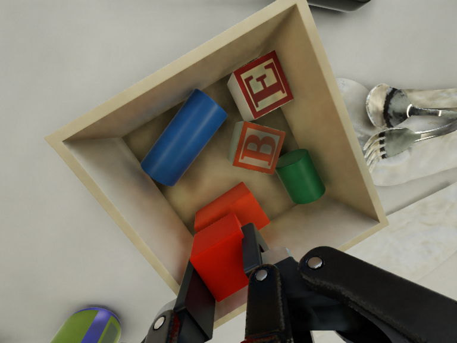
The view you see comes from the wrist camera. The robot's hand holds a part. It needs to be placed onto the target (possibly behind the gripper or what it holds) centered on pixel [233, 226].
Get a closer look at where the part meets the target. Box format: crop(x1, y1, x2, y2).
crop(110, 150, 270, 310)
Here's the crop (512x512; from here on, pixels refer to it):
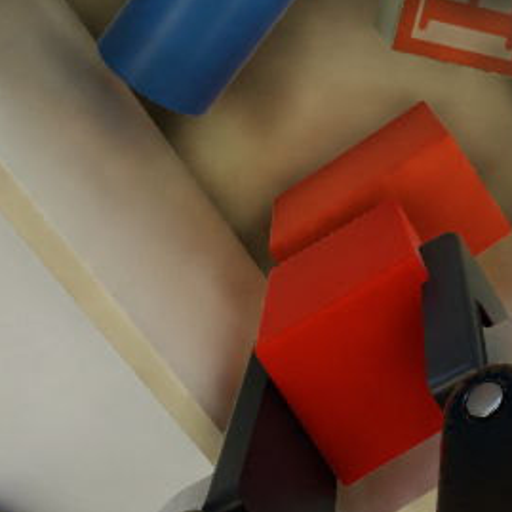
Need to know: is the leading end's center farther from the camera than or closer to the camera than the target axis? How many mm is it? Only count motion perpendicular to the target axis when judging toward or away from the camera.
farther, 3.6 mm
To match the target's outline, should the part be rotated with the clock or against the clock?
against
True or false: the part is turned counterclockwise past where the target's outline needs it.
False
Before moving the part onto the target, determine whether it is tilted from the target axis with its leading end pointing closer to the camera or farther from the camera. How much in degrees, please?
farther, 6°
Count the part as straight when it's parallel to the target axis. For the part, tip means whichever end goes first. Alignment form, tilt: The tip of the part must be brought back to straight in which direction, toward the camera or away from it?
The tip must be brought back 6° toward the camera.
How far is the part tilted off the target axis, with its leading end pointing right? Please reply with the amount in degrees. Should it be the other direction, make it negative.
1
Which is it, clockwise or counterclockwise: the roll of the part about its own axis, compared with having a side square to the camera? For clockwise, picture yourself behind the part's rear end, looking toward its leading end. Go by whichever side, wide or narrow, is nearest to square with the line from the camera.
counterclockwise
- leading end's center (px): (366,289)
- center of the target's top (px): (395,243)
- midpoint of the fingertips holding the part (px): (382,324)
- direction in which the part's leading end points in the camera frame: [-0.09, -0.12, 0.99]
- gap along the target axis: 8.5 mm
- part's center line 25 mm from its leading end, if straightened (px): (383,373)
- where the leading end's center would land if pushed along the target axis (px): (362,267)
